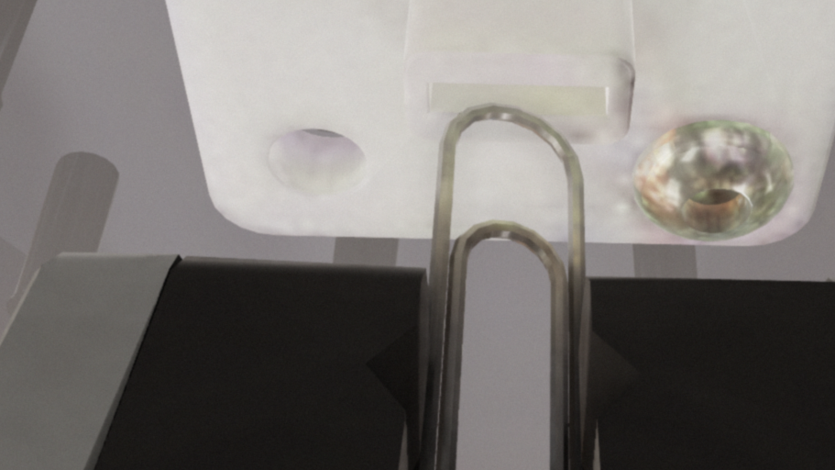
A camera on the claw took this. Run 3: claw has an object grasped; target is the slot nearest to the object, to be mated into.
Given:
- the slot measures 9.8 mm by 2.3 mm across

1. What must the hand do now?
Roll the object 21° counterclockwise, as seen from its back end. Move the object 2.5 mm farther from the camera. Then guide it straight in.
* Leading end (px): (514, 107)
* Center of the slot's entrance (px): (518, 101)
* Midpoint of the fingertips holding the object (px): (503, 372)
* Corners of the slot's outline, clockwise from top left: (428, 84), (608, 88), (606, 118), (429, 113)
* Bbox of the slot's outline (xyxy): [428, 84, 608, 118]
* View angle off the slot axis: 46°
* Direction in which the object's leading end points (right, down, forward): [0.01, -0.74, 0.67]
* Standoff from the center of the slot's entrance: 2.9 mm
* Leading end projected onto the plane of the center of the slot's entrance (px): (515, 68)
